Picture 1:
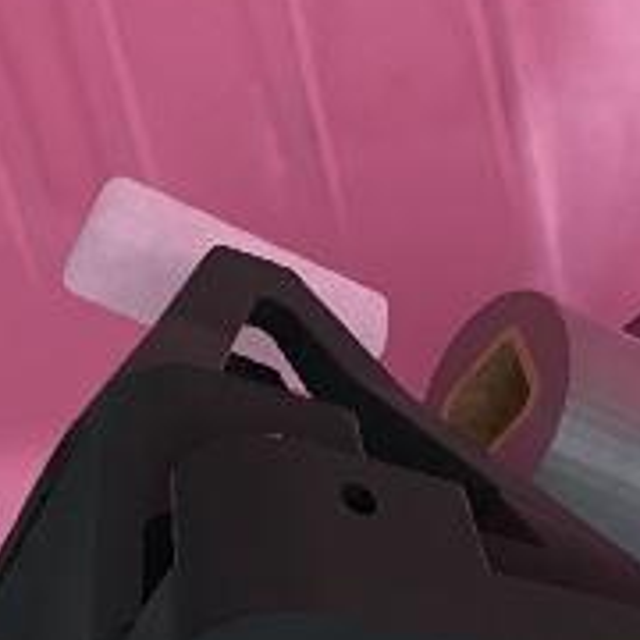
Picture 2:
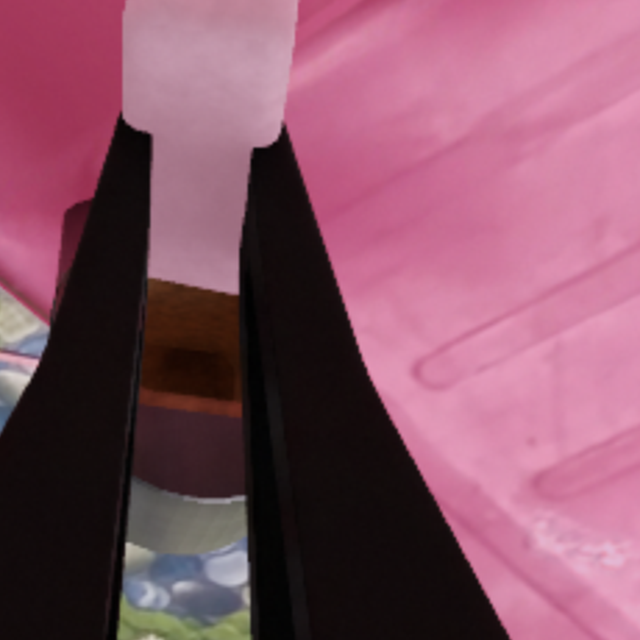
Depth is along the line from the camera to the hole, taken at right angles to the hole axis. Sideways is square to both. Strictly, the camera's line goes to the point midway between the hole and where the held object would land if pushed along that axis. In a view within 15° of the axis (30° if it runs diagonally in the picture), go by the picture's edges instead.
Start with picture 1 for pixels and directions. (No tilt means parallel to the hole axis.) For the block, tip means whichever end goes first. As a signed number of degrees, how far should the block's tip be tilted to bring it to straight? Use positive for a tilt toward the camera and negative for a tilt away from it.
-9°

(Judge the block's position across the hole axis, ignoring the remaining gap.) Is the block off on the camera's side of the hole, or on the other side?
the other side
